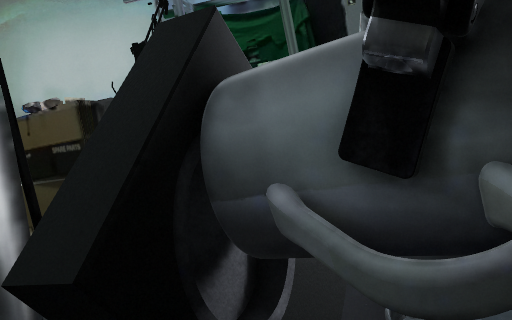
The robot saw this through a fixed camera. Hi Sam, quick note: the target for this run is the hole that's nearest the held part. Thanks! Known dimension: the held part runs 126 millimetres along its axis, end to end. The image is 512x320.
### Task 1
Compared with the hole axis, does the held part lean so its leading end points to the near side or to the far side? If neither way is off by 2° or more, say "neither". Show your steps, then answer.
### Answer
If it were straight, the held part would be seen about 60° from end-on
It's seen about 61° from end-on
Its rear end leans 61 - 60 = 1° to the far side, so its leading end points to the near side
Final answer: neither
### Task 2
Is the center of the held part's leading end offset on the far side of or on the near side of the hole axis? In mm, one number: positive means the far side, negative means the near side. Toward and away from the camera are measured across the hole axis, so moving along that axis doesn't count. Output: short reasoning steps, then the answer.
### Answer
Leading end at [250, 167], hole at [244, 231]
Gap along the axis ≈ 3.4 mm
Pushed straight in, it lands at [243, 168]
Its miss has a component of 5.7 px to the far side
Scale that way ≈ 1.32 px/mm
Offset = 5.7 / 1.32 = 4.3 mm
Final answer: 4.3
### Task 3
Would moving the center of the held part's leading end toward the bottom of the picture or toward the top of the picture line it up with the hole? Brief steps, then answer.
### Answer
Leading end at [250, 167], hole at [244, 231]
Gap along the axis ≈ 3.4 mm
Pushed straight in, it lands at [243, 168]
Its miss has a component of 63.3 px toward the top of the picture
Scale that way ≈ 2.56 px/mm
Offset = 63.3 / 2.56 = 24.7 mm
Final answer: down
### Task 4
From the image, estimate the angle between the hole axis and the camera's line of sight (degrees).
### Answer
59
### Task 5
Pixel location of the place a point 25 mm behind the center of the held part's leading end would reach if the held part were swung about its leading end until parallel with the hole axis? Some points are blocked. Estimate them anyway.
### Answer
[308, 158]
